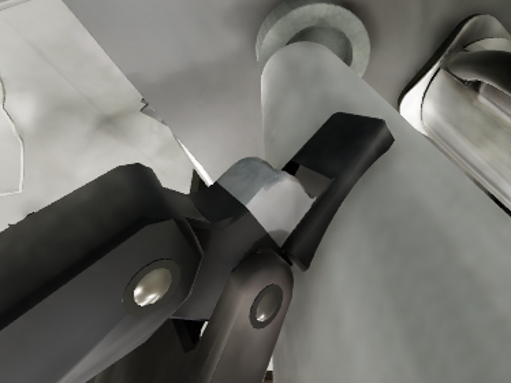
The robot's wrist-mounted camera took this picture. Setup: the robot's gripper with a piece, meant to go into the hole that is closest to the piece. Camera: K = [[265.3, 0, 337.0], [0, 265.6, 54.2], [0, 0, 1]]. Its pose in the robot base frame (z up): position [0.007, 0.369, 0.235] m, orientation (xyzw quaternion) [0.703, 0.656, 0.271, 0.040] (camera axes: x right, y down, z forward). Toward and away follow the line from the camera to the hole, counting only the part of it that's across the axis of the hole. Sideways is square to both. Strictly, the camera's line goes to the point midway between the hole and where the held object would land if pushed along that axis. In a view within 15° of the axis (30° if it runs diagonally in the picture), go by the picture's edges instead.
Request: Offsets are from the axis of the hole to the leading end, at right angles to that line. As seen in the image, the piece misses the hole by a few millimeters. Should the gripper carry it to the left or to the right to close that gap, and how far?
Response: To the right, 19.1 mm

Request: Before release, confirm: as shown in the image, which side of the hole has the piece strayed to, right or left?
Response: Left

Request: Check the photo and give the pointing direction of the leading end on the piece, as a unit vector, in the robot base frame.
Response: [0.18, 0.05, -0.98]

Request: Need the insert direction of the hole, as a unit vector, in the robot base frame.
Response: [0.00, 0.00, -1.00]

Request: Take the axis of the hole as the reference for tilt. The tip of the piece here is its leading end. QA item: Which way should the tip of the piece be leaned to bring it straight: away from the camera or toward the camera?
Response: The tip should be leaned 11° toward the camera.

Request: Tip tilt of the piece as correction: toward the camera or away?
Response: As correction, the tip should be tilted 11° toward the camera.

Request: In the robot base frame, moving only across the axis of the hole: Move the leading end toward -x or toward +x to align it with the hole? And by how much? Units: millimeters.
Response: -x, 3.7 mm

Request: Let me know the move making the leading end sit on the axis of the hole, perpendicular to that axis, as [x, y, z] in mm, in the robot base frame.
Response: [-3.7, 19.1, 0.0]
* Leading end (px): (303, 81)
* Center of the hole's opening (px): (318, 60)
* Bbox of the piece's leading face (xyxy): [261, 41, 342, 118]
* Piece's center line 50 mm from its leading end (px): (316, 109)
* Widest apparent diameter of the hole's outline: 75 px
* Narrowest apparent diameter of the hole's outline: 64 px
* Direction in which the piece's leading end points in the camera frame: [-0.28, -0.25, 0.93]
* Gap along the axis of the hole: 25.0 mm
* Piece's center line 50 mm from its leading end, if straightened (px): (321, 120)
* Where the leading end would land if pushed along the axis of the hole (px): (297, 67)
